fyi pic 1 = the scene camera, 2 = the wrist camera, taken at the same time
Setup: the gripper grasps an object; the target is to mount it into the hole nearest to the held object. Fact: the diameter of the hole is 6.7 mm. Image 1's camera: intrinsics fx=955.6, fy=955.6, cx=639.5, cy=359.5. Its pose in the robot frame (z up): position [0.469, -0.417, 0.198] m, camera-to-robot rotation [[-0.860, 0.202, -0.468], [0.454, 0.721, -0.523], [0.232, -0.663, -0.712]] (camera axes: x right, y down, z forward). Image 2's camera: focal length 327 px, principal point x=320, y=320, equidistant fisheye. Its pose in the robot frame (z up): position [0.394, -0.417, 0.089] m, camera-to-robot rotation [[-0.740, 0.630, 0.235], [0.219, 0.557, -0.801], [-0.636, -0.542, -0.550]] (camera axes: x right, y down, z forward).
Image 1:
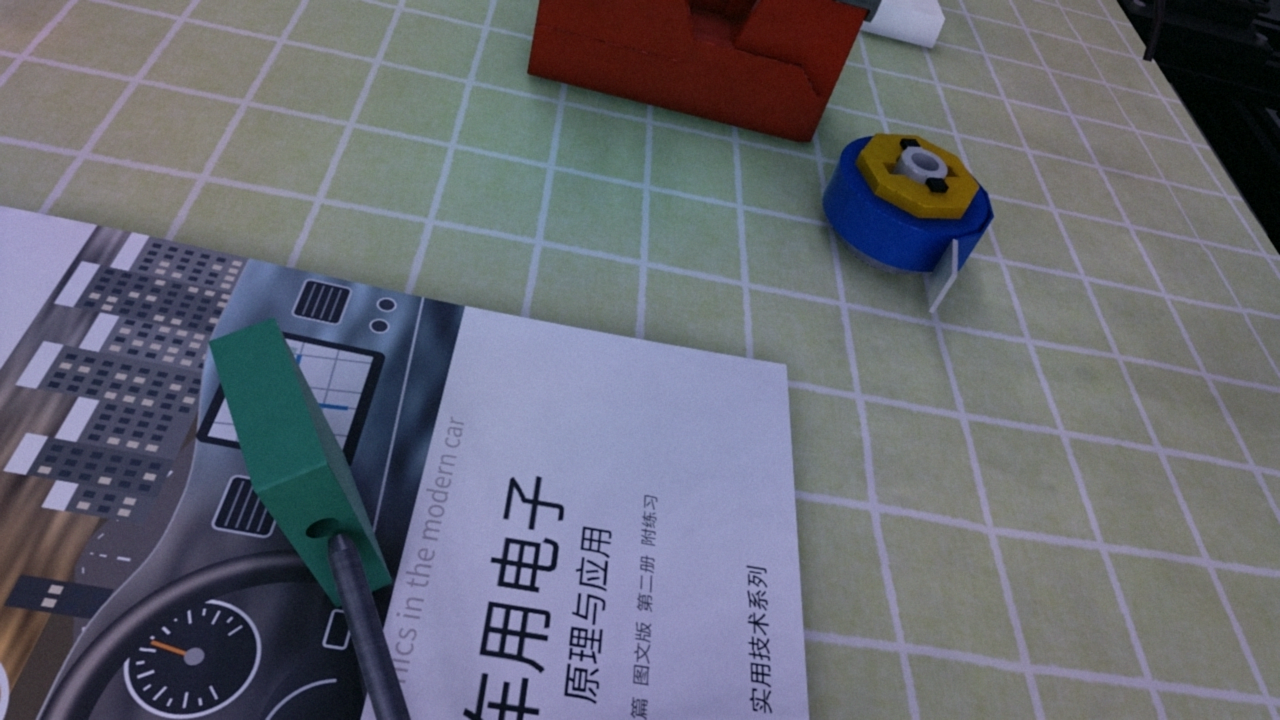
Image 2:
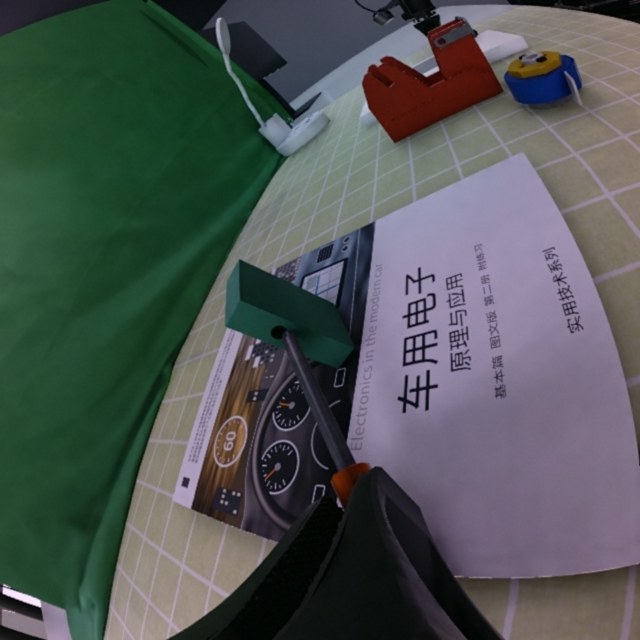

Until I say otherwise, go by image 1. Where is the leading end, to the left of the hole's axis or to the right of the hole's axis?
right
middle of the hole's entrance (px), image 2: x=279, y=332
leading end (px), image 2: x=286, y=334
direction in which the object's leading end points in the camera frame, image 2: [-0.37, -0.67, 0.65]
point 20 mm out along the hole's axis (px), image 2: x=285, y=365
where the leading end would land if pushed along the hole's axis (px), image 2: x=286, y=331
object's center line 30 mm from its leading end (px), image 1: x=382, y=681
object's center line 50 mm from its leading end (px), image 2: x=336, y=444
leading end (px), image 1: x=337, y=537
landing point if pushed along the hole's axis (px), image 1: x=334, y=529

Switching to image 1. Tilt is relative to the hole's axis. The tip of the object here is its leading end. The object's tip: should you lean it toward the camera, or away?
away
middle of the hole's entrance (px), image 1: x=322, y=528
